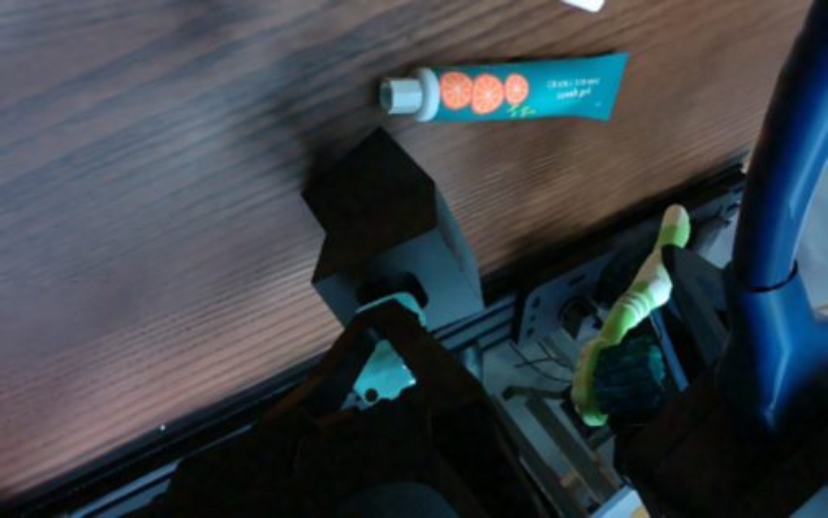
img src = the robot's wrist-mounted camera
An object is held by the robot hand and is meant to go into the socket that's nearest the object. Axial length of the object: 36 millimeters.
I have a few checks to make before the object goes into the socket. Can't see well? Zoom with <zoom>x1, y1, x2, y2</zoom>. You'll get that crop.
<zoom>290, 270, 490, 470</zoom>
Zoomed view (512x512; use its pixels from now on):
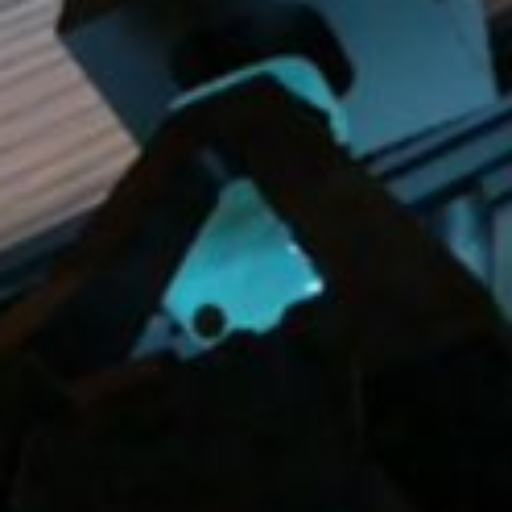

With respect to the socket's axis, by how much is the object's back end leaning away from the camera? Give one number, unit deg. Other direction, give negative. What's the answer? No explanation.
-0.2

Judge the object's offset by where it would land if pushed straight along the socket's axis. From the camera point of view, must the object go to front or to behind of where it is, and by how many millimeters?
To front, 4.7 mm
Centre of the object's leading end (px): [259, 108]
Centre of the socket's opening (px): [263, 73]
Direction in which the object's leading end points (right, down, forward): [0.00, -0.52, 0.86]
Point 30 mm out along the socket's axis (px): [252, 219]
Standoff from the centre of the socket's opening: 1.9 mm
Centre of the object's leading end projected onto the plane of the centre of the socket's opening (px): [260, 100]
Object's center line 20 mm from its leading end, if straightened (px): [252, 203]
